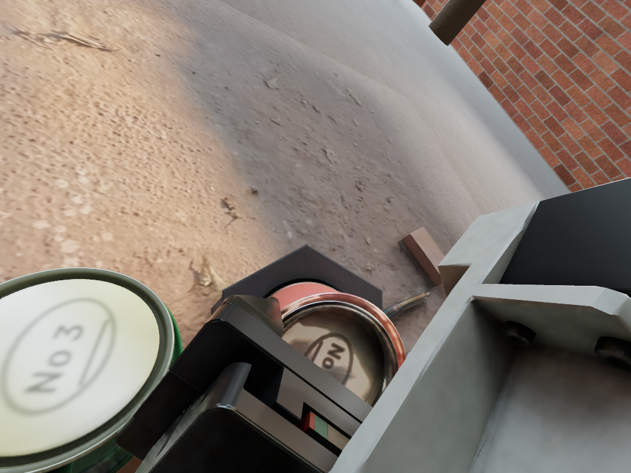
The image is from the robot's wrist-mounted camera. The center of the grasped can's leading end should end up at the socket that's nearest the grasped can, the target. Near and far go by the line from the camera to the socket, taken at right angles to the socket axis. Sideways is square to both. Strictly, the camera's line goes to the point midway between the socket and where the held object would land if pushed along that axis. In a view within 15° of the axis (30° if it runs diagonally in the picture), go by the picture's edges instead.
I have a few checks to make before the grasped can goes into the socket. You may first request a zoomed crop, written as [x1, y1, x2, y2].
[150, 190, 400, 440]
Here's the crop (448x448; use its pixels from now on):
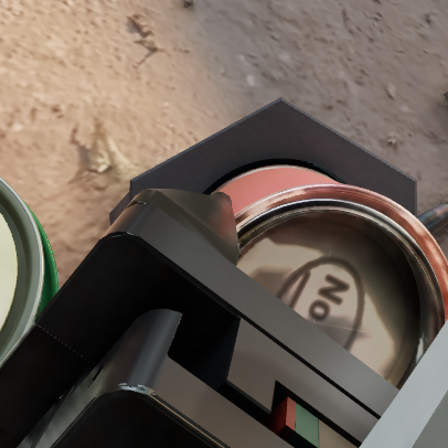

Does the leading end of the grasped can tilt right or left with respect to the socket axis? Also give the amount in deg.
left, 1°

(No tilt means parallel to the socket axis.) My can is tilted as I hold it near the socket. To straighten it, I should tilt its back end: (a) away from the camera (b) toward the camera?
b

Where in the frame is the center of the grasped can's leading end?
(279, 268)

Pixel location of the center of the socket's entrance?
(278, 266)

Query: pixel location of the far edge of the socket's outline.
(325, 366)

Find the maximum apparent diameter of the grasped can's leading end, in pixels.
215 px

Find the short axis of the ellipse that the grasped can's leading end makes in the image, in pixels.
197 px

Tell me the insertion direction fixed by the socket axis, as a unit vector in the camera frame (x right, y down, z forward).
[-0.15, 0.12, 0.98]

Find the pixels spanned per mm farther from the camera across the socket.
2.5

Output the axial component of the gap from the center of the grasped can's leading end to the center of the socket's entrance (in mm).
4 mm

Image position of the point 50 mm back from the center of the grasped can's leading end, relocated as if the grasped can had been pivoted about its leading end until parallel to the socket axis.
(299, 312)

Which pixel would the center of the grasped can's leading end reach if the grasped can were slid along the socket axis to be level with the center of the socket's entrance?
(277, 265)
